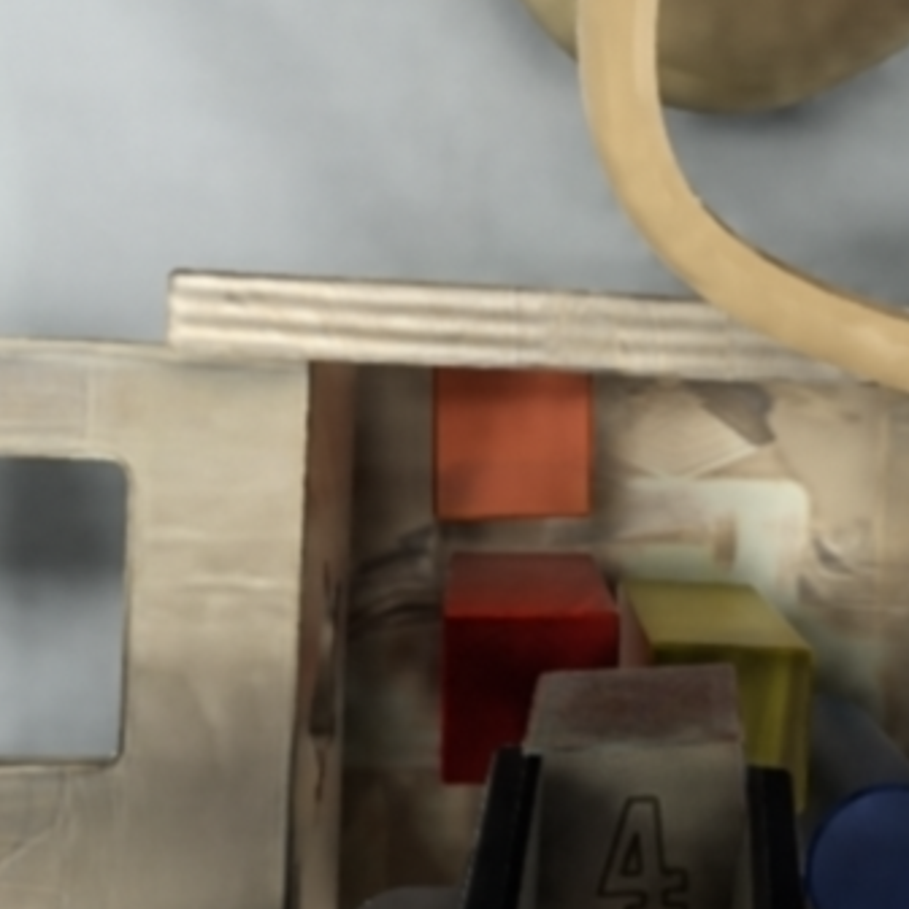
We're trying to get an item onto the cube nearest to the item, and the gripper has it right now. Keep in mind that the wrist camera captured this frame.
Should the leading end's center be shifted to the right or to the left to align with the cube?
left
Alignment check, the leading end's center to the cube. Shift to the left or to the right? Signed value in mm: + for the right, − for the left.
-14.8
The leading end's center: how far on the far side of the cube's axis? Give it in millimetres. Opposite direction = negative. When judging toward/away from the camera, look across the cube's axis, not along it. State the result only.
7.5
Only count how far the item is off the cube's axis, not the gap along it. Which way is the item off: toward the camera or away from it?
Away from the camera, 7.5 mm.
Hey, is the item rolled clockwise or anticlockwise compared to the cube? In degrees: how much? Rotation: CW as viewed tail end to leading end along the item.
anticlockwise, 5°
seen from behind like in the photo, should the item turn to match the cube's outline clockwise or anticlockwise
clockwise
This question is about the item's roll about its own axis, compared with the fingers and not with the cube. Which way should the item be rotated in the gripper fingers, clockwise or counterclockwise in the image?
Clockwise
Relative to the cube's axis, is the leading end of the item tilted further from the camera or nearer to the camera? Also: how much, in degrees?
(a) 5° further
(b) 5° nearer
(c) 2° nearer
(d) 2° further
b
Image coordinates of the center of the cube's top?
(530, 699)
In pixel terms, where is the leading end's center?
(642, 758)
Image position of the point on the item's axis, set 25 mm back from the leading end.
(639, 838)
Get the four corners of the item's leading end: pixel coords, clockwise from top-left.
(538, 671), (734, 660), (744, 844), (552, 854)
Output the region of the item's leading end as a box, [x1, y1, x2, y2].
[538, 660, 744, 854]
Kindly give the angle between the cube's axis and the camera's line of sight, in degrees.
15°
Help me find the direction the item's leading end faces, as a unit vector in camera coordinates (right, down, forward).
[0.00, -0.18, 0.98]
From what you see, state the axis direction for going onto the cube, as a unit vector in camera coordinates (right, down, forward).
[-0.12, -0.06, 0.99]
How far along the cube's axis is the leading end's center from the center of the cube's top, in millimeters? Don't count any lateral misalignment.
19.9 mm
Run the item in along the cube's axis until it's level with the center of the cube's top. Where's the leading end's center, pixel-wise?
(629, 721)
